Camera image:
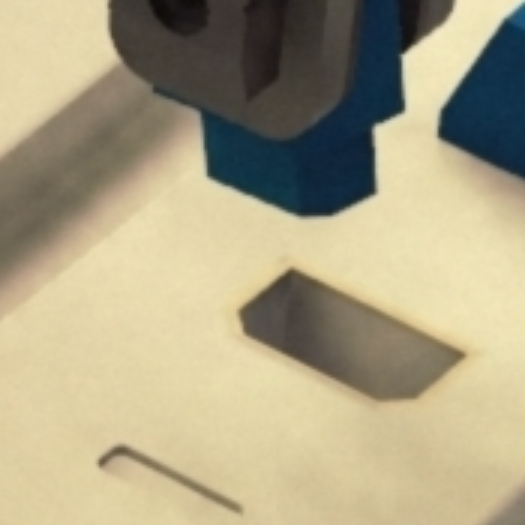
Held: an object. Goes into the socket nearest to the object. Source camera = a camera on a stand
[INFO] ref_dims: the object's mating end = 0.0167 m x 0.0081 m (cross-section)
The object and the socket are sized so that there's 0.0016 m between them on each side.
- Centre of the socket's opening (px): (346, 338)
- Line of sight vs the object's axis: 62°
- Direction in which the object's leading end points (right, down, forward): [0.05, 0.86, 0.51]
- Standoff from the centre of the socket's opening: 20.1 mm
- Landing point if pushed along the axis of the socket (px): (265, 350)

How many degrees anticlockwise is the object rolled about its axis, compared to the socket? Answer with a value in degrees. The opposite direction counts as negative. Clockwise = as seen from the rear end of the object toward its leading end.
-13

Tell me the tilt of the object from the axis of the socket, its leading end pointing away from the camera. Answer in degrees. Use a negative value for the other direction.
-10

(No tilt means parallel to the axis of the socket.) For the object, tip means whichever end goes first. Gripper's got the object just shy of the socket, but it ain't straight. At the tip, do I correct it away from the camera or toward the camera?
Away

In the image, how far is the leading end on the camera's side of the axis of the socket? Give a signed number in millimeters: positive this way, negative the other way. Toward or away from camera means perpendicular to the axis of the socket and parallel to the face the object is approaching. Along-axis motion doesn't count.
+3.3

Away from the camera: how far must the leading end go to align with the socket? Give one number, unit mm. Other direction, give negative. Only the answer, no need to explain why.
+3.3

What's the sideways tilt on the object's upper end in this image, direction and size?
Left, 10°

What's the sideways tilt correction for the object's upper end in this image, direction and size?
Right, 10°

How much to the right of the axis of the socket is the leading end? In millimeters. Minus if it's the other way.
-7.4
